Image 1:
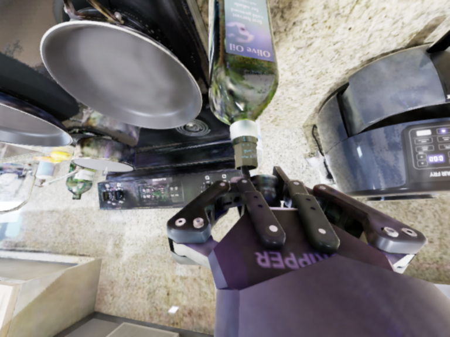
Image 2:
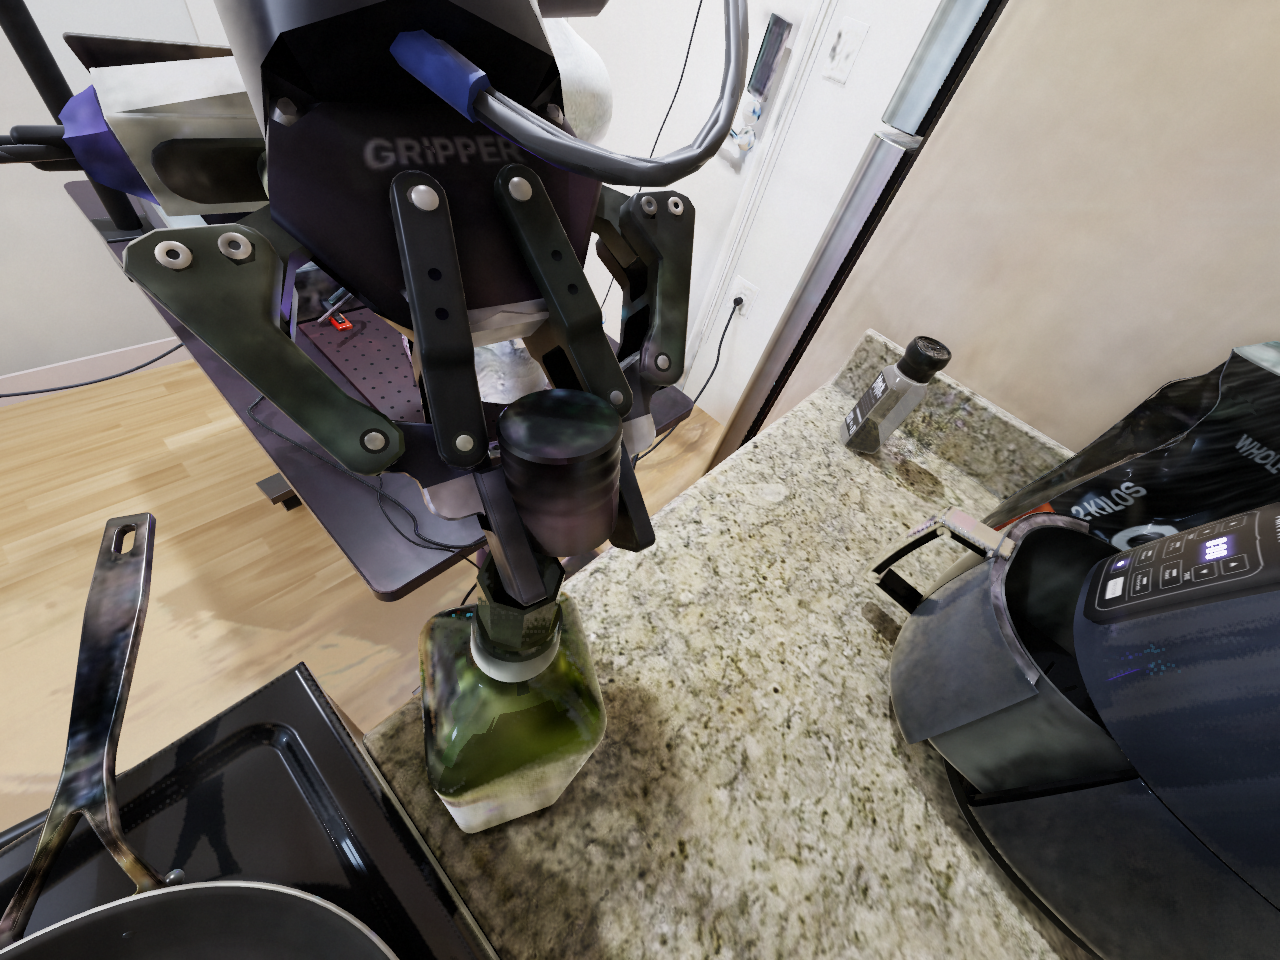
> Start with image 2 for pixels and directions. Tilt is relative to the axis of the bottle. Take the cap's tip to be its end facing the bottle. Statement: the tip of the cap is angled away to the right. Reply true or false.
true
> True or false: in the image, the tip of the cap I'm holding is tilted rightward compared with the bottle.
True
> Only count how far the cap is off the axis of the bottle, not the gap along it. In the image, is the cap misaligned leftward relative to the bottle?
No
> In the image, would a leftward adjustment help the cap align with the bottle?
Yes
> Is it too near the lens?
No
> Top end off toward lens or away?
away
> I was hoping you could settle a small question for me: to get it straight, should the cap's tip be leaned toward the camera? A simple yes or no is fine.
No
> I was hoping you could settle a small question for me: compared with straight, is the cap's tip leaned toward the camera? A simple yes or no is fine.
Yes
